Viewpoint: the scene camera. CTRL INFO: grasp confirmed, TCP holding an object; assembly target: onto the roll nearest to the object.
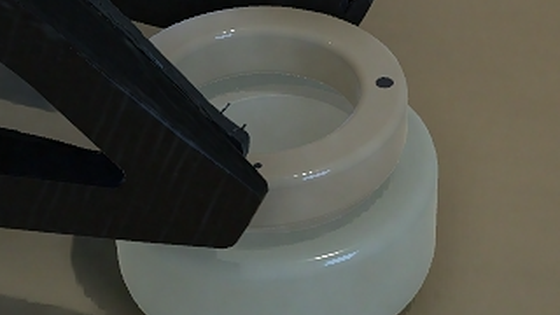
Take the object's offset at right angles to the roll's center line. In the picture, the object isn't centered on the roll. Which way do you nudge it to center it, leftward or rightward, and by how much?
Rightward, 2 mm
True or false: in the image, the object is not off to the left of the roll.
False
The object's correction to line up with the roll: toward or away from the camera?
Toward
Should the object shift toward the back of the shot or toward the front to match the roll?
Toward the front
